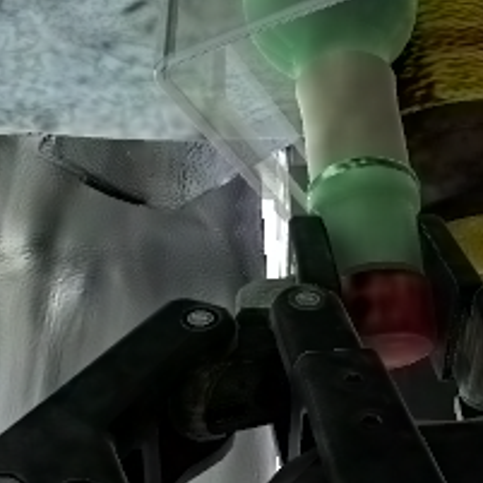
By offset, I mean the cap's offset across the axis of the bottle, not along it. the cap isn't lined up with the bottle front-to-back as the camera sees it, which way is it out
forward, toward the camera
